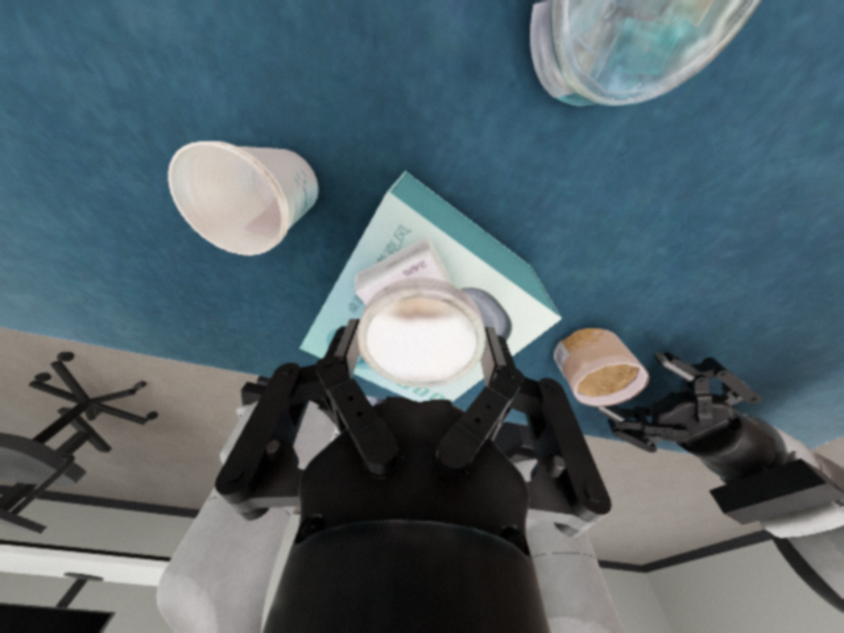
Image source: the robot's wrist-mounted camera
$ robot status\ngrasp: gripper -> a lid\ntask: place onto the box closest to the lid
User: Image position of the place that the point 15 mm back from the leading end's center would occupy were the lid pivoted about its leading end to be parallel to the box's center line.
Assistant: (420, 346)

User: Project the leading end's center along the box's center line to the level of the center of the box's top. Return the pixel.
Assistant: (423, 307)

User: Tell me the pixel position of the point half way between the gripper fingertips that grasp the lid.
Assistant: (421, 329)

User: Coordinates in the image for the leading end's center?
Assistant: (421, 331)

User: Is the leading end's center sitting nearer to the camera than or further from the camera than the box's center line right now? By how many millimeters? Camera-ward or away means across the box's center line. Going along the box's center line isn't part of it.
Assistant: Nearer, 29.2 mm

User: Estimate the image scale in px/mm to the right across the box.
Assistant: 1.2

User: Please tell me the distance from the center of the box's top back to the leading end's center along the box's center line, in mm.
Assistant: 30.4 mm

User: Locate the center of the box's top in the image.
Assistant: (421, 335)
